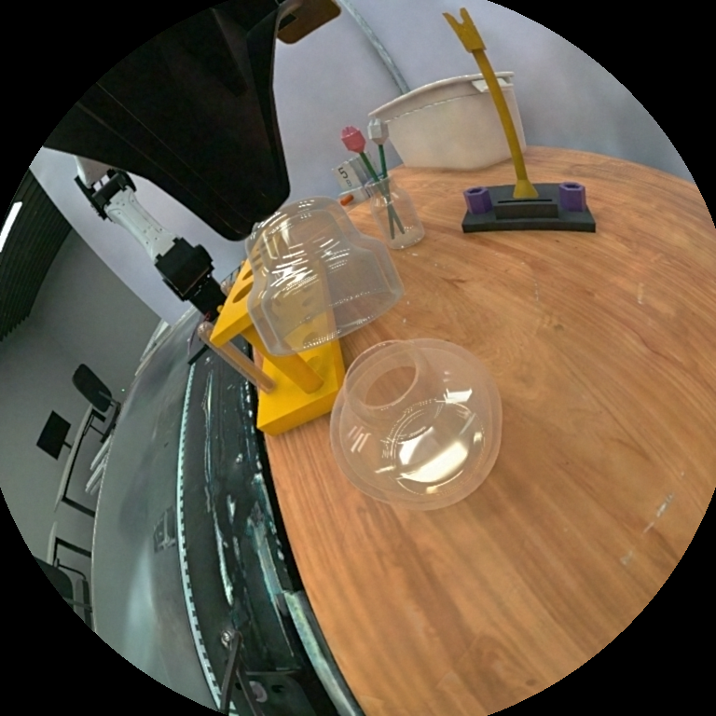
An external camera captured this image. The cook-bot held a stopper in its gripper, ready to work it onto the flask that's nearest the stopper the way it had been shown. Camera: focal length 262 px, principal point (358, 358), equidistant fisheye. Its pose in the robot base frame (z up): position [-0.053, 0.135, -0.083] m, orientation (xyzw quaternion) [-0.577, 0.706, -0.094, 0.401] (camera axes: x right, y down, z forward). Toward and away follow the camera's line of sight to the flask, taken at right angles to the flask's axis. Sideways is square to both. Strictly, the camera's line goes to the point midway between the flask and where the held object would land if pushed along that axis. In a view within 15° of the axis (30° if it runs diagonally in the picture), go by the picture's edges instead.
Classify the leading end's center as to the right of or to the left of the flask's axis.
left
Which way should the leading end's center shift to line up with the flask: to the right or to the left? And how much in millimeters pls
right, 1.5 mm
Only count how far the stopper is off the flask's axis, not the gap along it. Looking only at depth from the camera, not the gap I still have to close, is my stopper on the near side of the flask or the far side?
It's on the far side.
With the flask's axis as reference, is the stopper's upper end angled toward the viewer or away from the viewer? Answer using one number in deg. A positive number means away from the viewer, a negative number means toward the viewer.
+20
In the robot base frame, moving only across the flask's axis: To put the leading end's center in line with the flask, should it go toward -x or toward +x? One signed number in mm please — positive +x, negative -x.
-0.1
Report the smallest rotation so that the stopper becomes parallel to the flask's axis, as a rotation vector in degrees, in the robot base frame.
[-3, -22, 0]
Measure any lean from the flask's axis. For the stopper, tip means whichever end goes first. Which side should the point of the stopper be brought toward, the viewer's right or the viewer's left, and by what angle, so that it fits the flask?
The viewer's right, 11°
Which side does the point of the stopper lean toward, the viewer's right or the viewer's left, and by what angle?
The viewer's left, 11°
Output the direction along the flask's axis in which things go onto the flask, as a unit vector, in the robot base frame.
[0.00, 0.00, -1.00]
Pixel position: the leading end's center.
(335, 318)
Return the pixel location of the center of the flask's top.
(381, 373)
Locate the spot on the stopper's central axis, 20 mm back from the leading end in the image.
(303, 249)
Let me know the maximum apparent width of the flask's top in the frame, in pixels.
89 px
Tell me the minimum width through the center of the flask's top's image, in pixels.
65 px
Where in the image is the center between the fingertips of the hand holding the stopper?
(278, 192)
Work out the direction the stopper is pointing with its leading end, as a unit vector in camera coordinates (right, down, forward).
[0.39, 0.84, 0.37]
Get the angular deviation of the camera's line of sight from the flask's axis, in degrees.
43°
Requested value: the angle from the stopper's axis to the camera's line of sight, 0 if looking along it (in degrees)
78°
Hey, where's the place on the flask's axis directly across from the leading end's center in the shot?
(340, 316)
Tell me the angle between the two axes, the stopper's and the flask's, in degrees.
23°
